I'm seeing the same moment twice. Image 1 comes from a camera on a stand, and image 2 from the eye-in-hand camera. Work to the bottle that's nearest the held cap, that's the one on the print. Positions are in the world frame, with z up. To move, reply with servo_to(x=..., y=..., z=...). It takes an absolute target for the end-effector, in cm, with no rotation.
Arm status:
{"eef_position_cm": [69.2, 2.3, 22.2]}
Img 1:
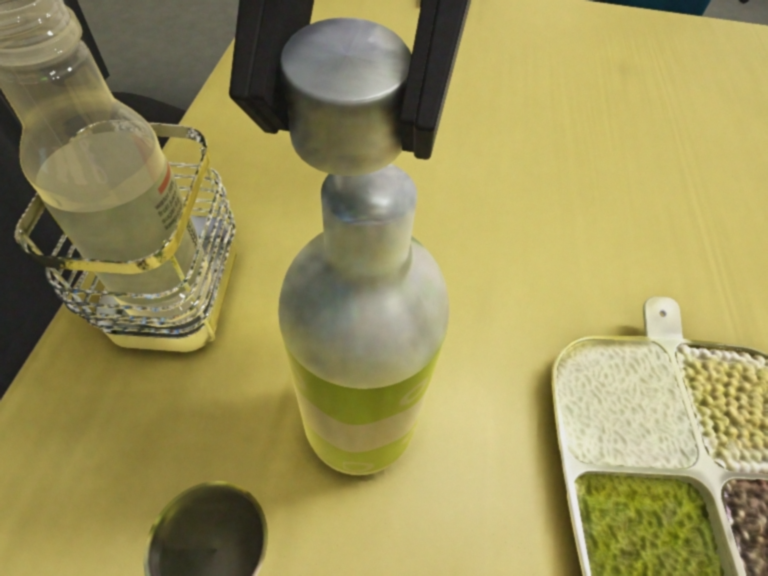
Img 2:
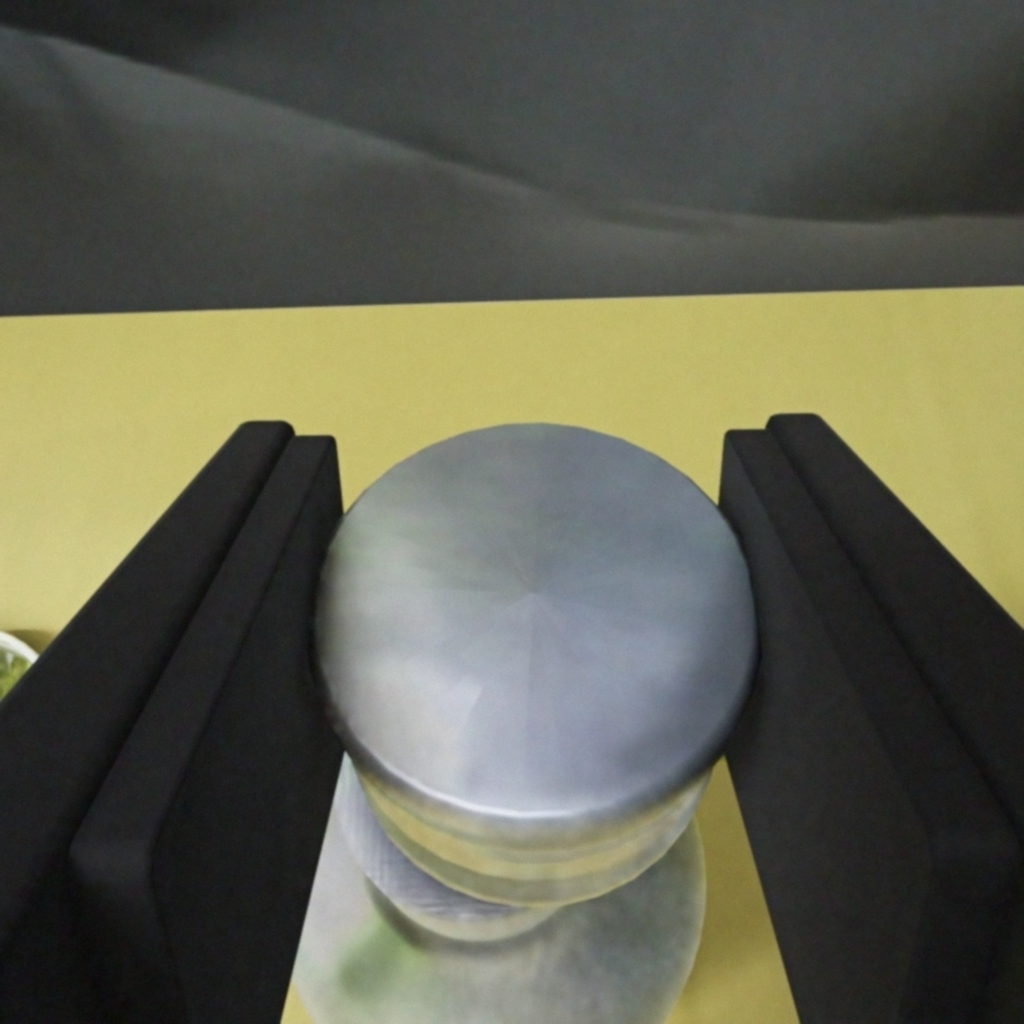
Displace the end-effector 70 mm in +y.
servo_to(x=69.2, y=9.3, z=22.2)

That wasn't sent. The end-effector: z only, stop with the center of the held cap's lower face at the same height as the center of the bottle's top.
servo_to(x=69.2, y=2.3, z=20.4)
